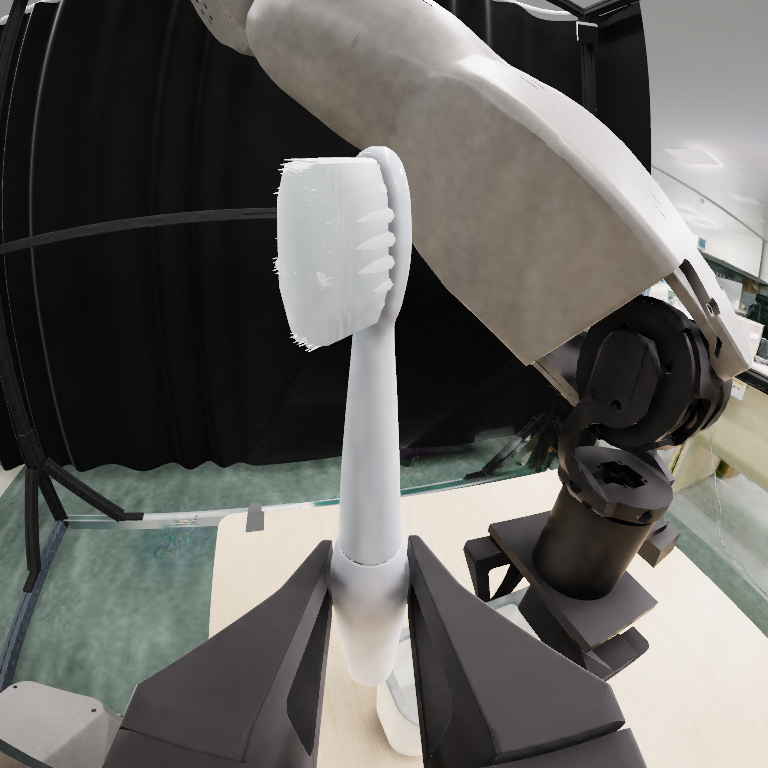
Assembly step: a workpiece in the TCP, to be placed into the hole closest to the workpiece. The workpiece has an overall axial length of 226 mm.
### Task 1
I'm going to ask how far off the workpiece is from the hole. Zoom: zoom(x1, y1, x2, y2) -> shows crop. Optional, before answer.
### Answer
zoom(200, 478, 490, 768)
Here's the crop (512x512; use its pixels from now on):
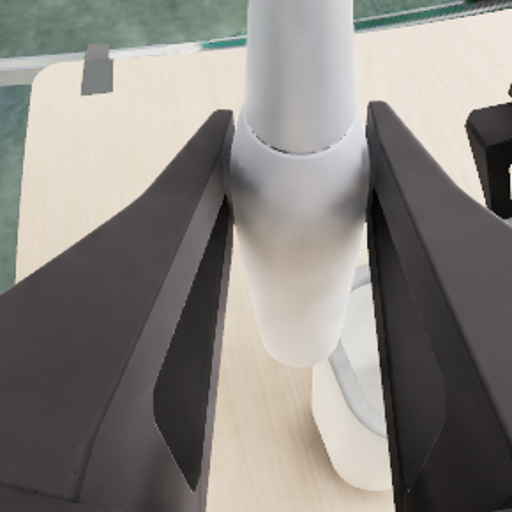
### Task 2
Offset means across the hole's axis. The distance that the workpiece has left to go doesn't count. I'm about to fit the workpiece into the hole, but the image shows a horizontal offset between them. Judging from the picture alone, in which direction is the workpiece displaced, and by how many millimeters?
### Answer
Left, 30.1 mm.
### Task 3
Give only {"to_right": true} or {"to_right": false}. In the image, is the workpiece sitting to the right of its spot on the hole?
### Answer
{"to_right": false}
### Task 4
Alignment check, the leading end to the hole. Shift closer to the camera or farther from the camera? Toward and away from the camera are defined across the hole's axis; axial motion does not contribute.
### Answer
Farther
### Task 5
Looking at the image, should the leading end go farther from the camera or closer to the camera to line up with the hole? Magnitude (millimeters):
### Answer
9.0 mm farther
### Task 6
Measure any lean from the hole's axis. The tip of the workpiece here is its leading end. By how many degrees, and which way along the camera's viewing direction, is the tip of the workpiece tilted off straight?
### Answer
12° away from the camera
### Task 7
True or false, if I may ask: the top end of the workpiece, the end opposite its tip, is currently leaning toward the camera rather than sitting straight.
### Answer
True
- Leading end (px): (299, 333)
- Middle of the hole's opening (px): (389, 351)
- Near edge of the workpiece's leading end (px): (291, 367)
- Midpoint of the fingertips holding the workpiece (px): (299, 133)
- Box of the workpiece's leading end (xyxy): [261, 300, 338, 368]
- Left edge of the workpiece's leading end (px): (262, 325)
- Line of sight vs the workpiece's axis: 12°
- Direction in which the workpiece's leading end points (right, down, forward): [-0.03, 0.82, 0.57]
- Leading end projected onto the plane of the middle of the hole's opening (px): (298, 359)
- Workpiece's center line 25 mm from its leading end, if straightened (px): (301, 300)
